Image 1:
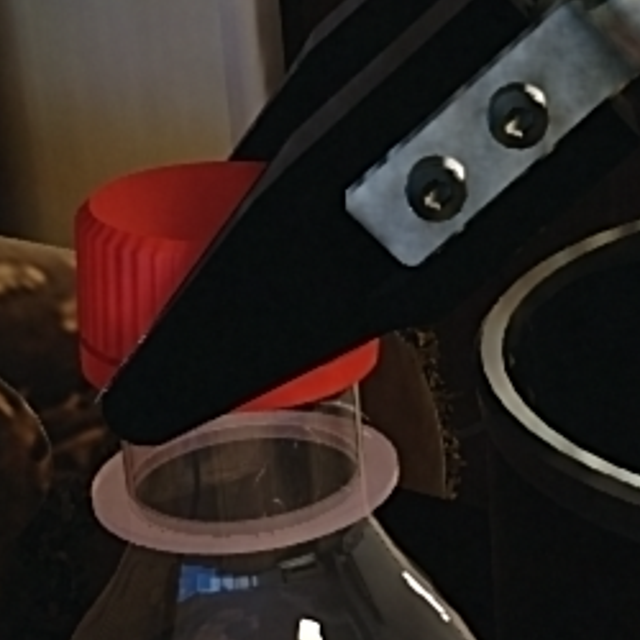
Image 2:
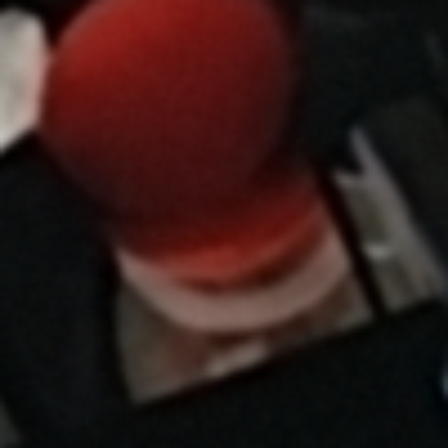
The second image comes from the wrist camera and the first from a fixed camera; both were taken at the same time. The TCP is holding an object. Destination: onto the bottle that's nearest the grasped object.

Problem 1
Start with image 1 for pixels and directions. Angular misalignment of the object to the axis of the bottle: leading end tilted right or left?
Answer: left
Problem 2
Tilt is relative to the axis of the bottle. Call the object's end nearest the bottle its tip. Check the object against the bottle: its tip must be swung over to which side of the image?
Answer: Right
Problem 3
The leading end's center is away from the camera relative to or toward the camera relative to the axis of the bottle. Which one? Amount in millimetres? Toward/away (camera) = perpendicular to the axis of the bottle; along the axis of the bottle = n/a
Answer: away, 0.5 mm
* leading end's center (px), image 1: (232, 355)
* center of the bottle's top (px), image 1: (246, 469)
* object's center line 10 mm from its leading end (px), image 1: (228, 267)
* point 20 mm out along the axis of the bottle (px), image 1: (229, 298)
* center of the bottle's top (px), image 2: (237, 198)
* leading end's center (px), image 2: (208, 150)
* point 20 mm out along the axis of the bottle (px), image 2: (188, 130)
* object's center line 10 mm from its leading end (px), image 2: (184, 117)
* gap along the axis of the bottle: 13.3 mm
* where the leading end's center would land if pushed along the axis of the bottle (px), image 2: (239, 194)
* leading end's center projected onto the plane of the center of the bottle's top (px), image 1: (243, 468)
